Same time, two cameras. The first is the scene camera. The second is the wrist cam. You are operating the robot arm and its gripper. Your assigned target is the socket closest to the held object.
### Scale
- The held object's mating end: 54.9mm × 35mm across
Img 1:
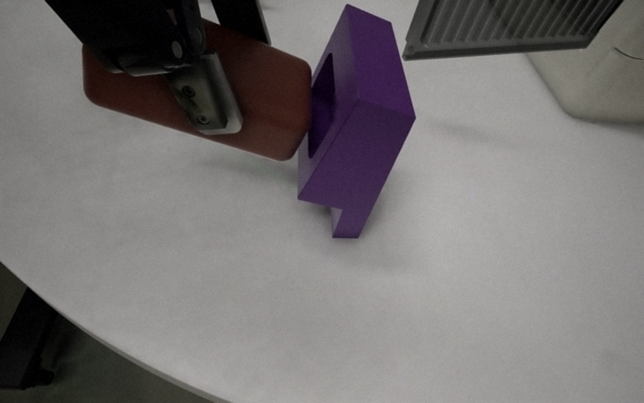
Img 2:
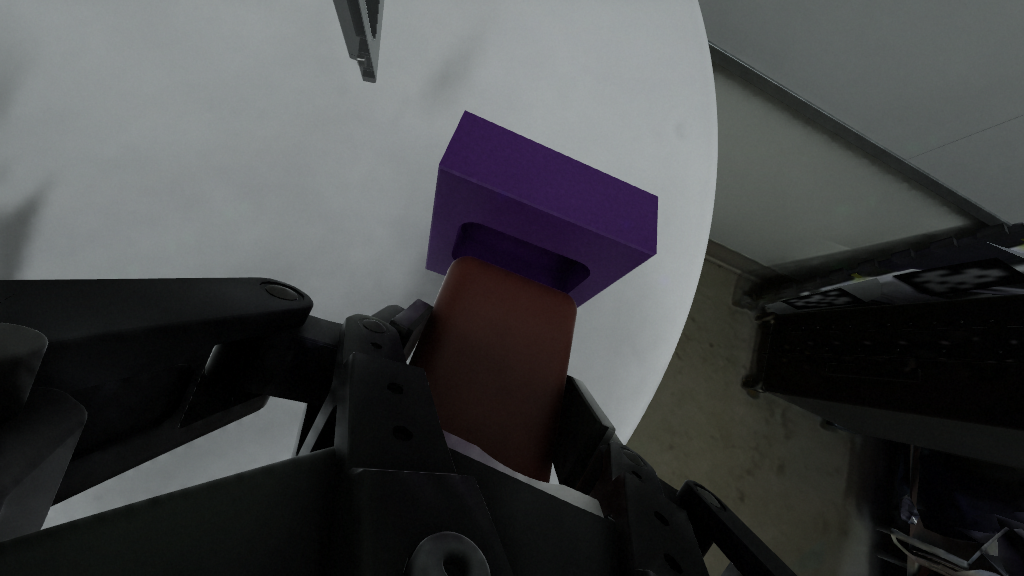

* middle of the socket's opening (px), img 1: [320, 104]
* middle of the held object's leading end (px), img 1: [303, 114]
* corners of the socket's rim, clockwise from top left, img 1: [331, 46], [337, 115], [308, 165], [307, 96]
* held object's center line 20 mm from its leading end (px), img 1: [267, 101]
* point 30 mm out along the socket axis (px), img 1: [265, 87]
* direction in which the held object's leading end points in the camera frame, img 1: [0.91, 0.25, 0.34]
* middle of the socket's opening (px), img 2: [517, 265]
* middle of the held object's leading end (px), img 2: [511, 286]
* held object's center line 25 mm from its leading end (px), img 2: [496, 339]
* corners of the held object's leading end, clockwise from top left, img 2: [465, 250], [575, 293], [548, 316], [454, 281]
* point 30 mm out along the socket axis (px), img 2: [500, 330]
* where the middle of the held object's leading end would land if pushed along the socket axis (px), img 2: [514, 274]
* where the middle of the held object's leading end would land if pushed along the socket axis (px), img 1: [314, 117]
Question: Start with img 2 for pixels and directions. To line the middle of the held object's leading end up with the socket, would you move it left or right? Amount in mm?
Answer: 0.2 mm right
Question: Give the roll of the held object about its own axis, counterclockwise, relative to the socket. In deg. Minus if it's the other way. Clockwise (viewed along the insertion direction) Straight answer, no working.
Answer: 0
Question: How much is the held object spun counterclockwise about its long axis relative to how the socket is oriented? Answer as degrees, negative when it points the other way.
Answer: 0
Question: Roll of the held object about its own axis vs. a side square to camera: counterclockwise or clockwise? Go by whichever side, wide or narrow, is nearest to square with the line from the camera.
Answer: clockwise
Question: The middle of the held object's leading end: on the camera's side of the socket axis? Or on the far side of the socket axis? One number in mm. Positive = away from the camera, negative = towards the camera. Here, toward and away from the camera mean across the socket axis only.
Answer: +8.4
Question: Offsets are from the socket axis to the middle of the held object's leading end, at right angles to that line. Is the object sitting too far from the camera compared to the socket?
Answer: Yes
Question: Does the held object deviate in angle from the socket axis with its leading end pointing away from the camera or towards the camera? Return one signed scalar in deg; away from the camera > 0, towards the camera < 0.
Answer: +2
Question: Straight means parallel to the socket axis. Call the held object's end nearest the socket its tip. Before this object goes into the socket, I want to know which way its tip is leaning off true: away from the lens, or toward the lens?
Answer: Away from the lens
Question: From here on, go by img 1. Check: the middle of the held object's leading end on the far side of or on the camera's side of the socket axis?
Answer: far side
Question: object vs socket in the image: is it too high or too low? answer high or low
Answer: low
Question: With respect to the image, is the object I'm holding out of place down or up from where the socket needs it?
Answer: down
